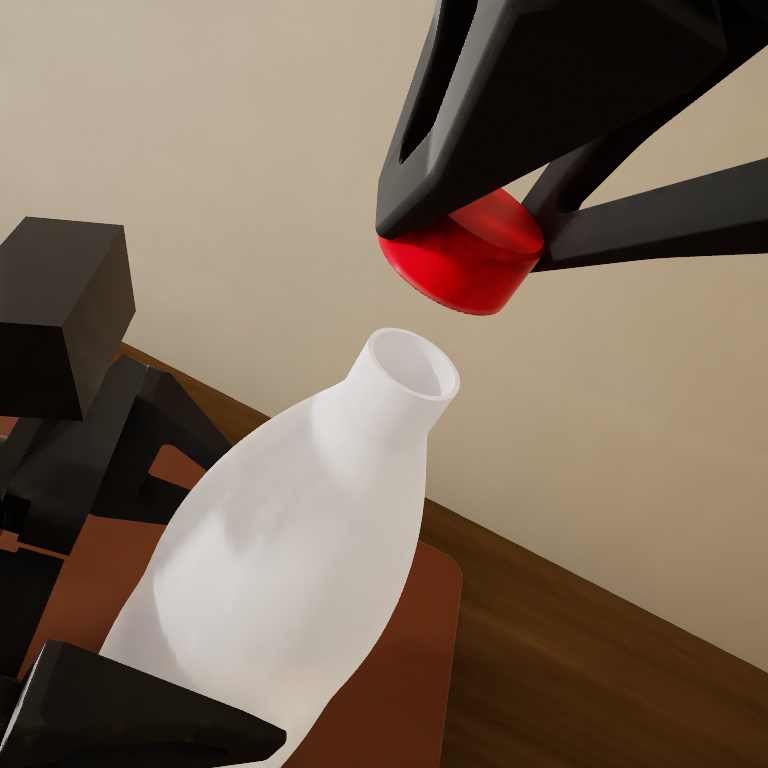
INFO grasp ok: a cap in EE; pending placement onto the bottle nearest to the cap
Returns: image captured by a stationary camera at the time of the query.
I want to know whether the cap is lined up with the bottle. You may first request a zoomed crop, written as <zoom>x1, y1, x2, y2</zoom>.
<zoom>250, 130, 600, 480</zoom>
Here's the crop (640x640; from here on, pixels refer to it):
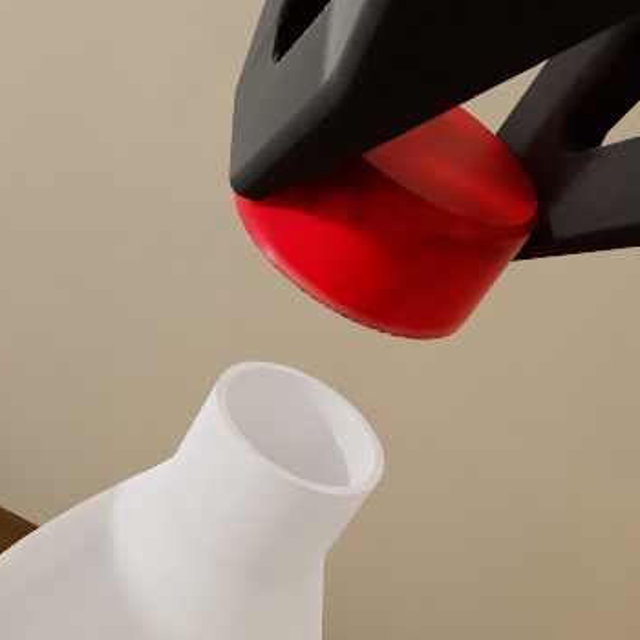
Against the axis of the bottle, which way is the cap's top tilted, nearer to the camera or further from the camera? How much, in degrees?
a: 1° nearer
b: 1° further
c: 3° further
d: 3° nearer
d
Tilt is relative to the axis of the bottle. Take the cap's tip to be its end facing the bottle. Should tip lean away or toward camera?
toward
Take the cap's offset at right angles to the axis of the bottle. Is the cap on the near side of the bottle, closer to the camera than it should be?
Yes
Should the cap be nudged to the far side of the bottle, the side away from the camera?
Yes
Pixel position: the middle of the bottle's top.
(301, 424)
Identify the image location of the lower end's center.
(352, 246)
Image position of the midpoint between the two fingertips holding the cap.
(372, 181)
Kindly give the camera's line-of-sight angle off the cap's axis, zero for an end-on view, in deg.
64°
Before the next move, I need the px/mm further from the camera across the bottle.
4.0
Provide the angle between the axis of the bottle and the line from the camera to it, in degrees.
58°
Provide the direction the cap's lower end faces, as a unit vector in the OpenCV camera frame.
[-0.45, 0.65, 0.61]
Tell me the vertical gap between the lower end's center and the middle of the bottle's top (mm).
26 mm
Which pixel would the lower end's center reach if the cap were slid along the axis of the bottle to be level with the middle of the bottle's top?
(252, 413)
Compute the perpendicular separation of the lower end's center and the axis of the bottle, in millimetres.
7 mm
